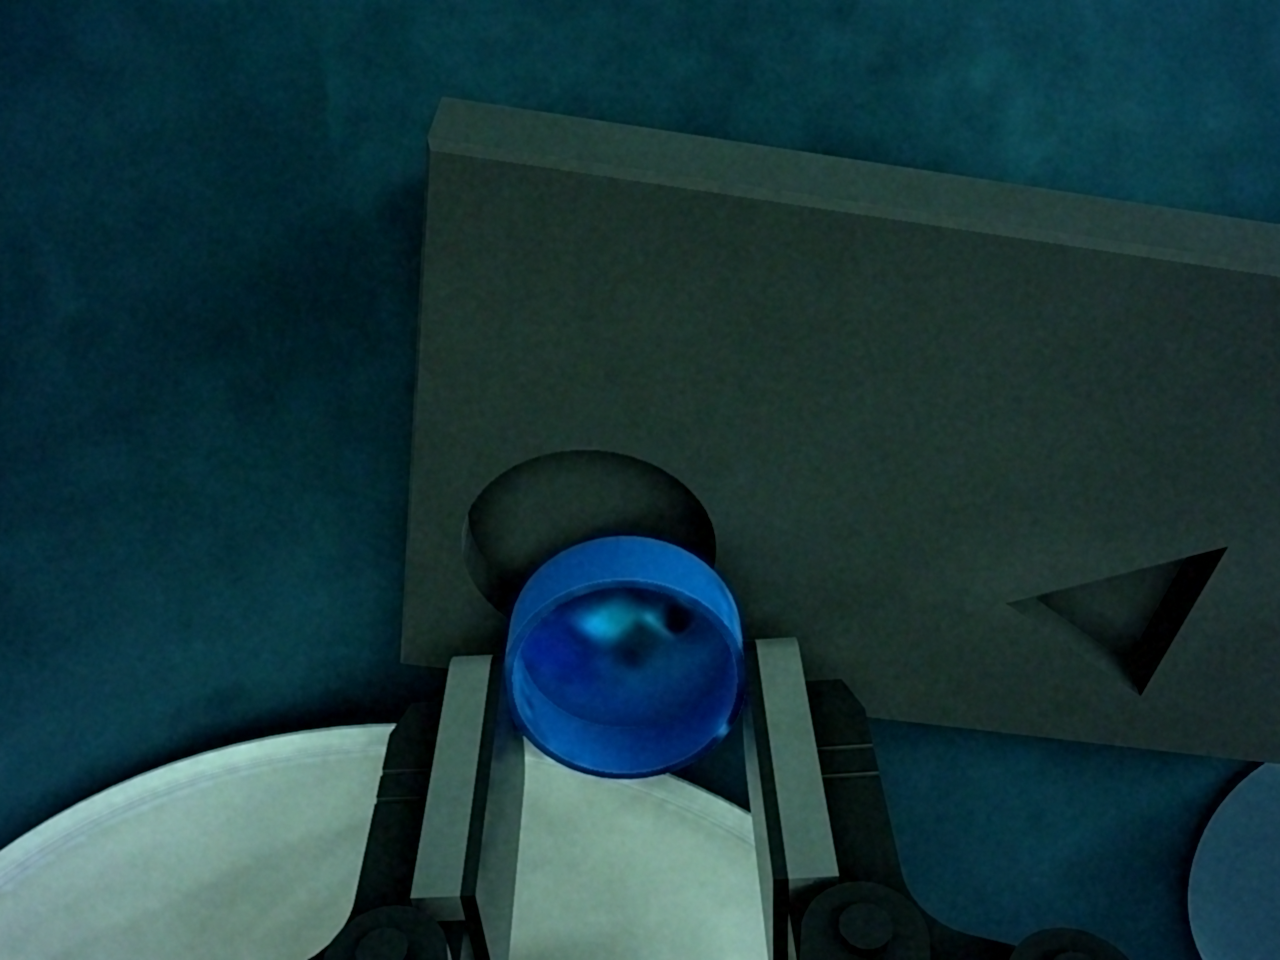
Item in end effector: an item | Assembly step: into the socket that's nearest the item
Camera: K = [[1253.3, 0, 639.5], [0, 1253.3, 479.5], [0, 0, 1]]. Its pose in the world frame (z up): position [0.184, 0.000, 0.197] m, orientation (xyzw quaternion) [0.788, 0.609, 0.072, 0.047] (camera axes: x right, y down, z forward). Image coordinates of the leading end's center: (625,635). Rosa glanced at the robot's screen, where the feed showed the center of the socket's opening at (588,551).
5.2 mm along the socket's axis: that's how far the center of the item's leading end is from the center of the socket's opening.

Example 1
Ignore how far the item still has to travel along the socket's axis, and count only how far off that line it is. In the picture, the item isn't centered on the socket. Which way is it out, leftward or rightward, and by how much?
Rightward, 5.2 mm

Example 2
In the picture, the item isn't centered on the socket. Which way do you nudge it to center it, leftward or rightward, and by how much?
Leftward, 5.2 mm
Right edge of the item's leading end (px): (739,640)

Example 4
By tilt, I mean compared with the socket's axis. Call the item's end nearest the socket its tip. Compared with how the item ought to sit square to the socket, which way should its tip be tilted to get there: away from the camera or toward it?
Toward it

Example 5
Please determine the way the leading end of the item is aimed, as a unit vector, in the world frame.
[-0.27, 0.12, -0.95]

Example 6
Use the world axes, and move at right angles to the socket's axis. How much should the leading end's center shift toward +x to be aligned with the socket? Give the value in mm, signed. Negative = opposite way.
-9.7

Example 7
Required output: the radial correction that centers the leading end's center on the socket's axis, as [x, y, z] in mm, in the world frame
[-9.7, -2.7, 4.4]
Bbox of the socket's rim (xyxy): [461, 450, 715, 641]
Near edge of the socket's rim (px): (592,449)
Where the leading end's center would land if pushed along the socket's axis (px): (626,607)

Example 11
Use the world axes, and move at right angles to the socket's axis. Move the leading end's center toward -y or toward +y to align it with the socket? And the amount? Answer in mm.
2.7 mm -y

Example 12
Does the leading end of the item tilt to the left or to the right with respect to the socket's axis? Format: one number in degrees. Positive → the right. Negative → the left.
-1

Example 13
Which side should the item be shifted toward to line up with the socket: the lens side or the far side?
the lens side

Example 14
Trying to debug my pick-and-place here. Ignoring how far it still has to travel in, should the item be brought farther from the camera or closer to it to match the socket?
Closer
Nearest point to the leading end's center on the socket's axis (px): (587,579)
